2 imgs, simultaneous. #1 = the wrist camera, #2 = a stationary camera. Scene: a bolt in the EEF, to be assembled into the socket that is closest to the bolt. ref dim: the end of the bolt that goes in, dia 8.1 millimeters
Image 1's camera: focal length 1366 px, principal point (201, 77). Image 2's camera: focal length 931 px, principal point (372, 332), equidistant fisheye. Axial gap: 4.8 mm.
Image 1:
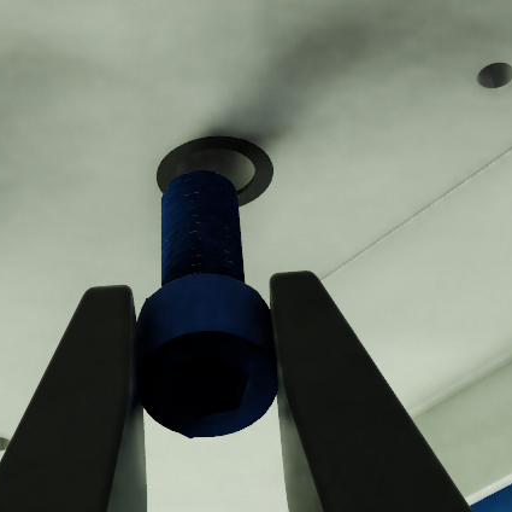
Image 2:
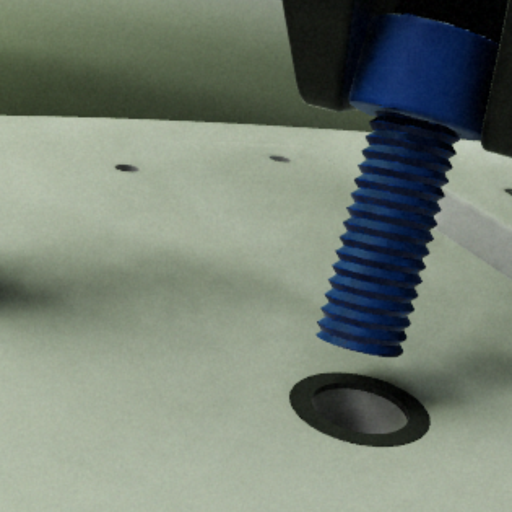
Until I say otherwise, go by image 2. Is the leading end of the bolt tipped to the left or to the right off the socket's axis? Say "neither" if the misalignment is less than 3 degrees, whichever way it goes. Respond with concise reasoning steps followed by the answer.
Leading end at (358, 344)
20 mm back along its center line: (416, 125)
If it were straight, that would be at (406, 126)
The difference has a component of 8.9 px to the right
At about 11.82 px/mm, that's 8.9 / 11.82 = 0.8 mm
Its back end leans asin(0.8 / 20) = 2° that way, so its leading end points to the left
Answer: neither

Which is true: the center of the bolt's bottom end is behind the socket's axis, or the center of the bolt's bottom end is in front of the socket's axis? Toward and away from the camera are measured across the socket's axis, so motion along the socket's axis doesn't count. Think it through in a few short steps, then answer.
Image 2: leading end at (358, 344), socket at (360, 407)
Image 1: leading end at (199, 198), socket at (214, 175)
Let g be the gap along the axis, d the offset away from image 2's camera, and s the offset to the right in image 2
s ≈ -1.4 mm
In image 2 it looks 5.4 mm out along the axis: 0.88 g + 0.48 d = 5.4
In image 1 it looks 2.3 mm out along the axis: 0.77 g - 0.63 d - 0.11 s = 2.3
Solving: g = 4.8 mm, d = 2.5 mm
Answer: behind

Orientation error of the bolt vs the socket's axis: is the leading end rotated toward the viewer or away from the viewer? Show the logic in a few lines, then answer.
If it were straight, the bolt would be seen about 65° from end-on
It's seen about 81° from end-on
Its back end leans 81 - 65 = 16° away from the viewer, so its leading end points toward the viewer
Answer: toward

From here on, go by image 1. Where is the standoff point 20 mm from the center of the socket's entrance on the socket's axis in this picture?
(227, 331)

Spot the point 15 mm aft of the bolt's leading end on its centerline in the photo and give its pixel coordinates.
(203, 289)

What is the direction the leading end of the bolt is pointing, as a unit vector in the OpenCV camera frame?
[-0.03, -0.50, 0.87]

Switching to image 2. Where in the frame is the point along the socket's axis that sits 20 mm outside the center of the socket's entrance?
(409, 192)

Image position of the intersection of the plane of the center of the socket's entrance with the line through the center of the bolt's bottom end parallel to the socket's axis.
(347, 391)

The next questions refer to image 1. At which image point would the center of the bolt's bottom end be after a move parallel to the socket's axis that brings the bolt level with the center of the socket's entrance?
(197, 164)

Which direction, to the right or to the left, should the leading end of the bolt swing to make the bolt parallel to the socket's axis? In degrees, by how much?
1 degree left

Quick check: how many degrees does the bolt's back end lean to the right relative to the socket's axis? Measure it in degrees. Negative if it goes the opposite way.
-1
